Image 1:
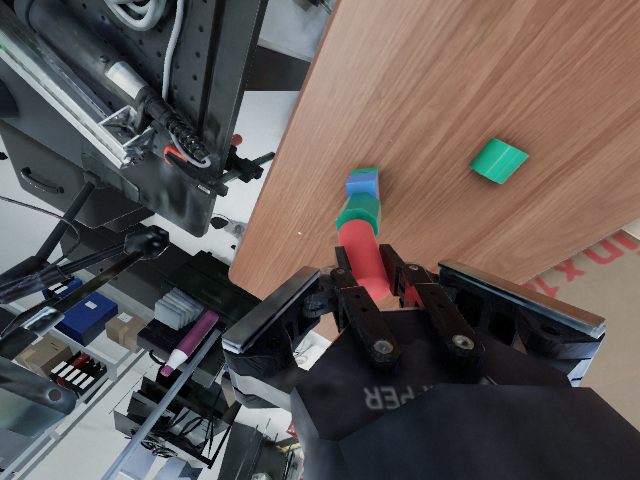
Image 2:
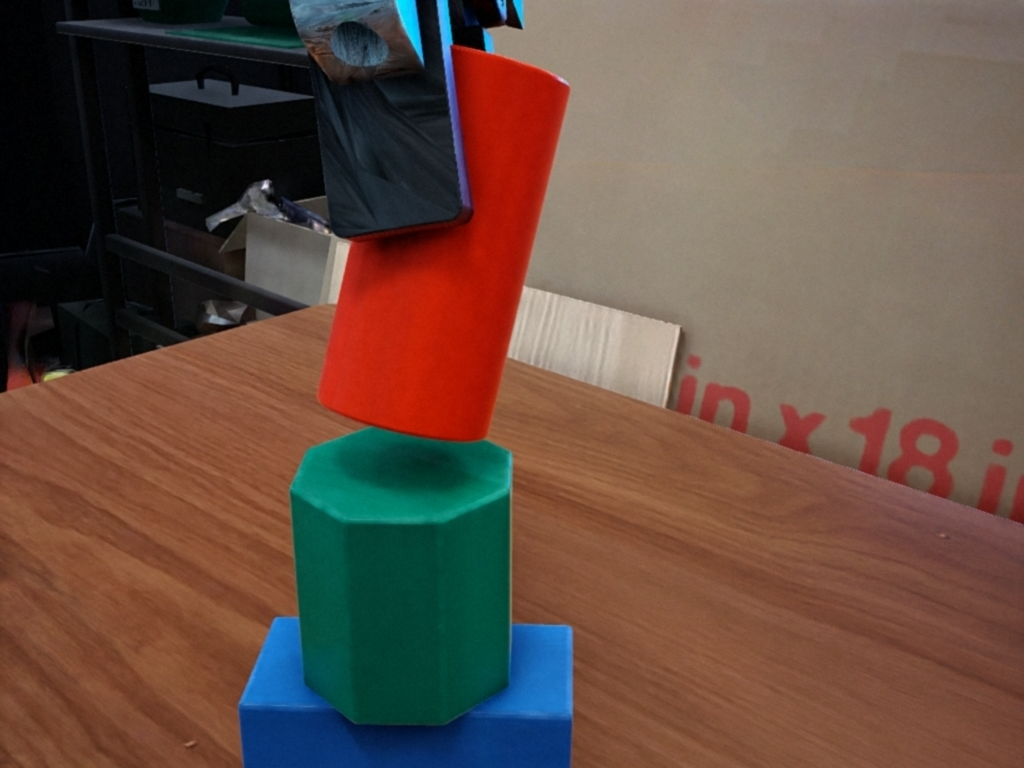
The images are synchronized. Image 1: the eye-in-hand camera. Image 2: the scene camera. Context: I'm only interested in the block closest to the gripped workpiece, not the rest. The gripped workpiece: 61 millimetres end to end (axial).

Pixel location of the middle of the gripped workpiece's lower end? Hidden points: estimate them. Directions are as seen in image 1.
(355, 232)

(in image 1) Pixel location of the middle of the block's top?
(356, 227)

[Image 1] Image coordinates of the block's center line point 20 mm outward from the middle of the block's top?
(353, 239)

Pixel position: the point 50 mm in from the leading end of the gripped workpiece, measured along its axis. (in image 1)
(365, 278)

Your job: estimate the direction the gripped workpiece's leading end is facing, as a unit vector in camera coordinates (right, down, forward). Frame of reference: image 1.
[-0.03, -0.67, 0.74]

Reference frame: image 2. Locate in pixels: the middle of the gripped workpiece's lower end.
(402, 418)

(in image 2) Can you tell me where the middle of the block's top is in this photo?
(403, 467)

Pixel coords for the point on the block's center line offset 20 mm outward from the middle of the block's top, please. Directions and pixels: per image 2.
(399, 359)

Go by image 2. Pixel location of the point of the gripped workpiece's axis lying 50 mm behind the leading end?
(469, 128)

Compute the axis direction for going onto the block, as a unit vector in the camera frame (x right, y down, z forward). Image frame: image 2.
[0.00, 0.93, 0.37]

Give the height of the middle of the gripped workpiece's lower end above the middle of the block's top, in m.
0.0091 m

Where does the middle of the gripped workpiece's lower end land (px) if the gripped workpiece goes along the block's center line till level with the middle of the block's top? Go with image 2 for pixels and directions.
(403, 466)

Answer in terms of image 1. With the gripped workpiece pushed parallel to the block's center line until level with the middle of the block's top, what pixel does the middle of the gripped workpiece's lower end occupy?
(356, 227)

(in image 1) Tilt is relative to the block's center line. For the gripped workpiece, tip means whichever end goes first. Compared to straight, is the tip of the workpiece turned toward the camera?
Yes

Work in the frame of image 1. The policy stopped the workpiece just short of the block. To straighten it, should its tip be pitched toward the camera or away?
Its tip should be pitched away from the camera.

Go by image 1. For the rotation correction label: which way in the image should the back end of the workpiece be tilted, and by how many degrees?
Left, 18°

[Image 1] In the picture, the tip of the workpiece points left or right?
left
